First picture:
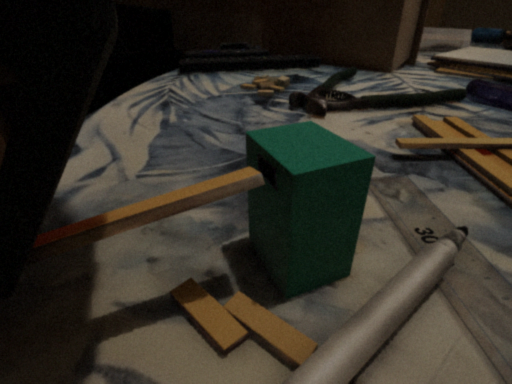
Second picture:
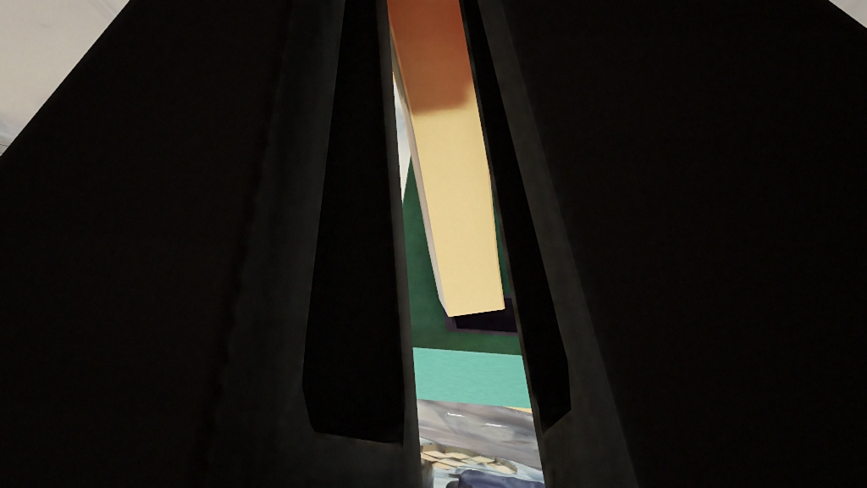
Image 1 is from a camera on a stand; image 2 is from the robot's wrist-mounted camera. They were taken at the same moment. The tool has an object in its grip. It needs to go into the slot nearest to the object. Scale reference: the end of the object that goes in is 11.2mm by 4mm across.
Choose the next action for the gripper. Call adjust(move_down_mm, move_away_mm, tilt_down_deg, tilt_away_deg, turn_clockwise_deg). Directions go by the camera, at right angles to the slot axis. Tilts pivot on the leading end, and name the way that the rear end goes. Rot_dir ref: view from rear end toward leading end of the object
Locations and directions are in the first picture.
adjust(-0.5, 1.8, -6, -2, 12)
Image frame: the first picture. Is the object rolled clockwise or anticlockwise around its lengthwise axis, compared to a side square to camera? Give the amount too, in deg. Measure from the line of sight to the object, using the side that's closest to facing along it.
Clockwise, 20.3 deg
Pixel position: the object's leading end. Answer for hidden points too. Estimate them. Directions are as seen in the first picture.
(257, 174)
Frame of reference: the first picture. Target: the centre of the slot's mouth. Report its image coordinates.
(267, 171)
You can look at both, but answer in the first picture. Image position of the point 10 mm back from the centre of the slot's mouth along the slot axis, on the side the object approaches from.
(240, 176)
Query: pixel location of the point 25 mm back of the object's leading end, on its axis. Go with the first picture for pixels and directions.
(187, 198)
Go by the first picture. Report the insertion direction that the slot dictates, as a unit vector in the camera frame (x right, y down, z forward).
[0.92, -0.22, 0.33]
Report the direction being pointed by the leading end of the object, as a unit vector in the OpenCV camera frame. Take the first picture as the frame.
[0.90, -0.32, 0.29]
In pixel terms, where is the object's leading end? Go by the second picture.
(471, 304)
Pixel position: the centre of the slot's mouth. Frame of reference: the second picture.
(483, 313)
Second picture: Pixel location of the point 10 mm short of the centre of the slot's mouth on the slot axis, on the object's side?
(479, 289)
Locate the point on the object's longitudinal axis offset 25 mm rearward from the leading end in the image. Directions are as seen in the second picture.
(456, 219)
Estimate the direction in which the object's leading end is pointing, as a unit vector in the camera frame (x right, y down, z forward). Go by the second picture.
[0.13, 0.57, 0.81]
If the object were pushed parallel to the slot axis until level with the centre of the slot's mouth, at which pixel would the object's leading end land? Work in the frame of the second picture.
(473, 314)
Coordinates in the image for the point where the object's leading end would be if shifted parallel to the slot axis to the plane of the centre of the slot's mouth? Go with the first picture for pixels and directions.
(269, 172)
